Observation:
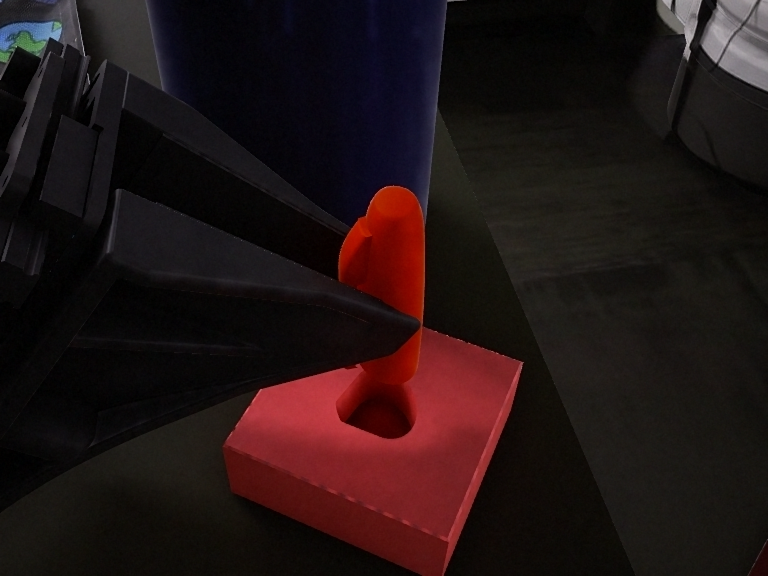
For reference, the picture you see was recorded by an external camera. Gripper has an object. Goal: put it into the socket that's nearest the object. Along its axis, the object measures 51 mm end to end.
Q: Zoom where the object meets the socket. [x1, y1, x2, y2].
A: [230, 50, 650, 470]
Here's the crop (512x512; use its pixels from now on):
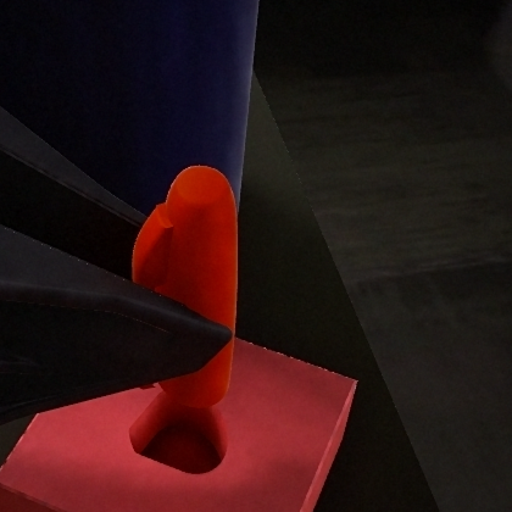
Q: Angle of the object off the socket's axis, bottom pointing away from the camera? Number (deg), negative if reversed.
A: -5
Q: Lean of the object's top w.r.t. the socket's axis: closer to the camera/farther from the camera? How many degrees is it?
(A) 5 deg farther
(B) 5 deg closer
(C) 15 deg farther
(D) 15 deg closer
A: A
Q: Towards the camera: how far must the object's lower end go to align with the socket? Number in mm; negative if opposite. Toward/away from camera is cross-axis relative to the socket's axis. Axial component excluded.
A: 0.0
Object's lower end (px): [185, 370]
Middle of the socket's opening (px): [183, 429]
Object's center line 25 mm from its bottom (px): [191, 285]
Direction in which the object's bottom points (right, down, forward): [-0.05, 0.74, 0.68]
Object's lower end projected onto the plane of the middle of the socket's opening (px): [182, 429]
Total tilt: 5 deg
